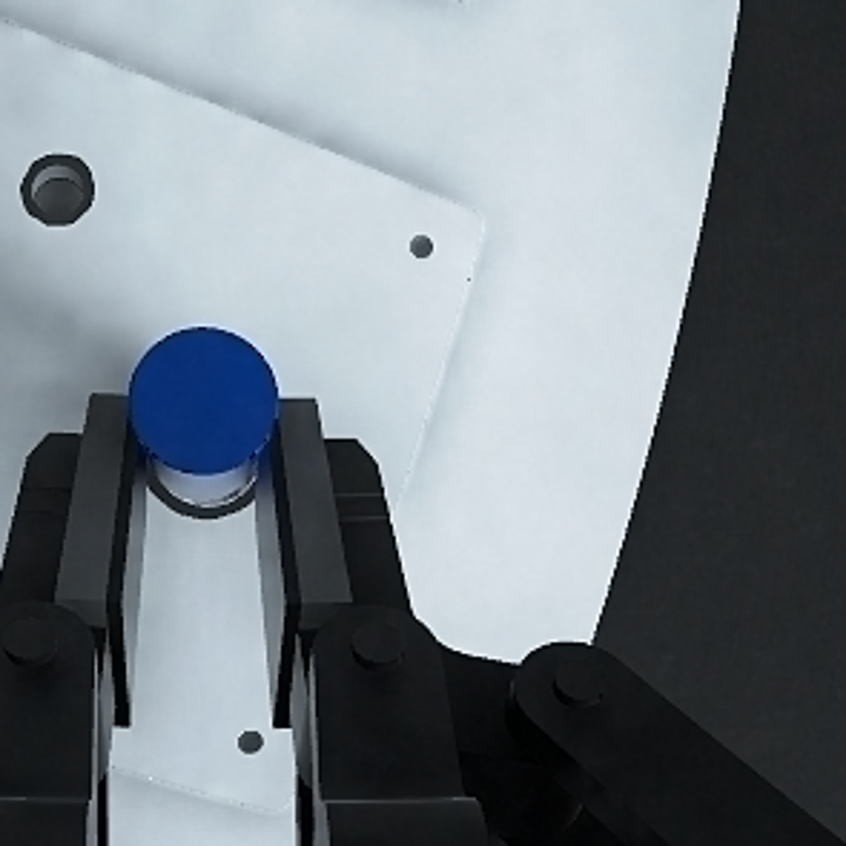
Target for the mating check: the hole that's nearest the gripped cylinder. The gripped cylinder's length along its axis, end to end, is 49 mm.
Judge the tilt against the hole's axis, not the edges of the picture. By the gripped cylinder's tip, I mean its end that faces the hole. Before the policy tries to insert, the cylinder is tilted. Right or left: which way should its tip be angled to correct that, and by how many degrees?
Left, 6 degrees
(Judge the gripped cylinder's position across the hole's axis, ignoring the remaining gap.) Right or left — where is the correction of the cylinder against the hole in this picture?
Right
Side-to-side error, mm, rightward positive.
-1.8 mm
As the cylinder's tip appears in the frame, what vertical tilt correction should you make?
Tip tilted up
